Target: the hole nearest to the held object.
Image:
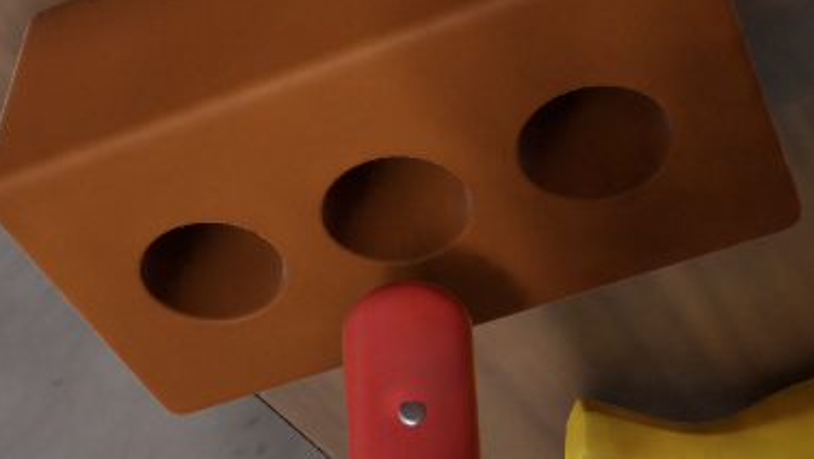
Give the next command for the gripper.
Swing the held object's tail end 19° toward the viewer, pivoting on its leading end. Move the held object 4.6 mm toward the viewer. Then guide it straight in.
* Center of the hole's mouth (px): (397, 212)
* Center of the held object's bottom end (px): (404, 289)
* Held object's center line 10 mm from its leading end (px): (409, 363)
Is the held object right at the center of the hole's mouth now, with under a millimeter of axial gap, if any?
No
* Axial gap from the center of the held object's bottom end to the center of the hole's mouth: 9.7 mm
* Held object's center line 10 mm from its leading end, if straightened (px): (409, 350)
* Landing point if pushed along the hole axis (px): (401, 236)
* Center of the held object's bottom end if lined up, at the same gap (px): (400, 265)
